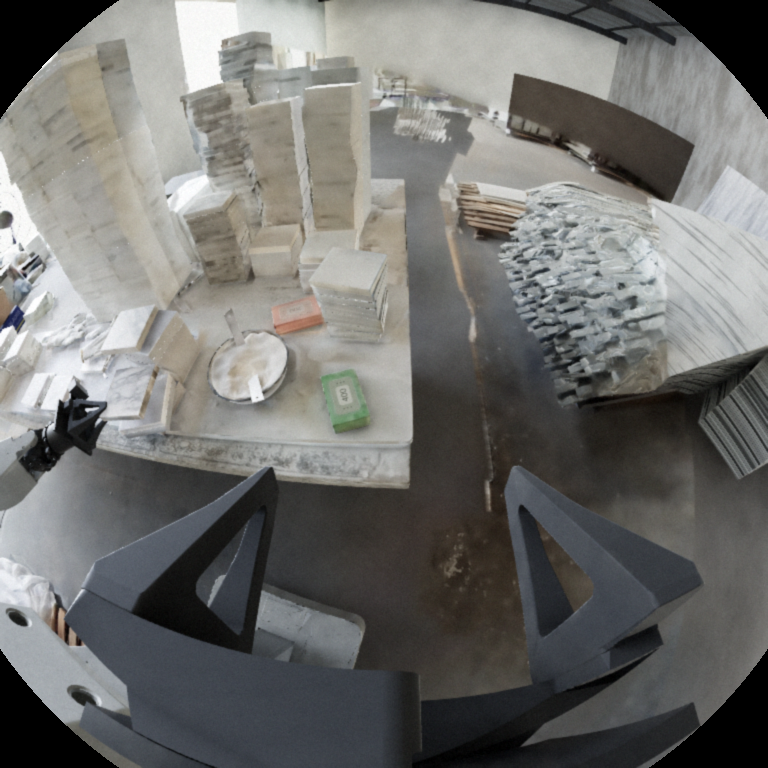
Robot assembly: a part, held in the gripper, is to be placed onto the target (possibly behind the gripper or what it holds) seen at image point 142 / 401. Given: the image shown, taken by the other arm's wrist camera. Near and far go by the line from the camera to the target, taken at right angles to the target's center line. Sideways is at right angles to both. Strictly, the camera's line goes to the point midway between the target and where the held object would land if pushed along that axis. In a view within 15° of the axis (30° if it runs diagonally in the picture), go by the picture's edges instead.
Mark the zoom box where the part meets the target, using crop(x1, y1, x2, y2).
crop(90, 350, 190, 450)
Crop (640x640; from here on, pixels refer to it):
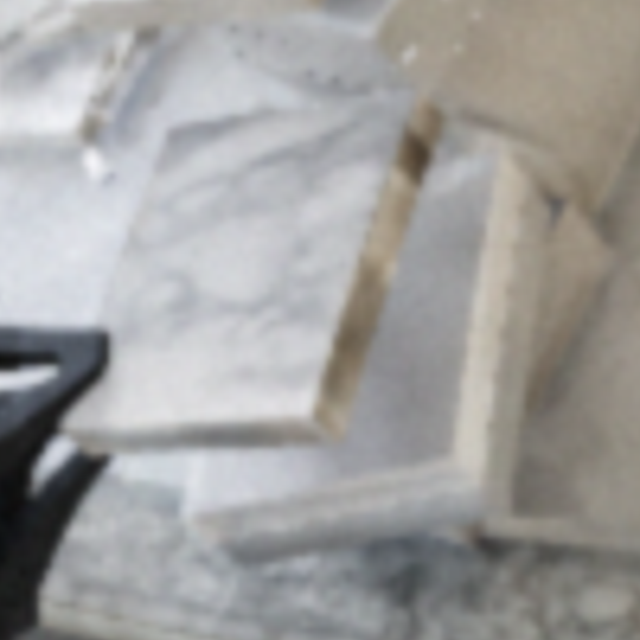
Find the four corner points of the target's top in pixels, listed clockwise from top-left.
(236,223), (502,147), (458,456), (179,519)
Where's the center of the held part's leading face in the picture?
(260,287)
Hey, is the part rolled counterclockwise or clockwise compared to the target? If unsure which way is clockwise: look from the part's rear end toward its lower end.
Clockwise
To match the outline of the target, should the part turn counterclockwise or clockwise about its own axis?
Counterclockwise
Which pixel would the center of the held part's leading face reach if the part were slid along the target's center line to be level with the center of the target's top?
(314,339)
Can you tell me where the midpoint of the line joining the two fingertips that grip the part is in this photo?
(125,369)
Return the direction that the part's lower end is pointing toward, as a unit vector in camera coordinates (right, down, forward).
[0.01, 0.56, 0.83]
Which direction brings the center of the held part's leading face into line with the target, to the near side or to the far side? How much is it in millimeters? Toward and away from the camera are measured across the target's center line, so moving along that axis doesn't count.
Hard to tell from this view: somewhere between 10 mm to the near side and 2 mm to the far side. A closer look or another angle would help.
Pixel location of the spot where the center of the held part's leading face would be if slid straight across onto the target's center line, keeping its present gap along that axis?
(283,278)
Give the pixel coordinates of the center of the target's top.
(336,331)
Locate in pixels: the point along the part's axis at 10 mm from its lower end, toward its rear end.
(240,266)
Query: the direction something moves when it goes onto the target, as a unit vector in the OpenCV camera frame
[0.00, 0.55, 0.83]
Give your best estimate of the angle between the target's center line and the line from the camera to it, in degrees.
50.4°
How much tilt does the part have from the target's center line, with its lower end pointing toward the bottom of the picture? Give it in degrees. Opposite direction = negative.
0.0
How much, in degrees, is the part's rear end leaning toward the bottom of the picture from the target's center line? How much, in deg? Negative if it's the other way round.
0.0
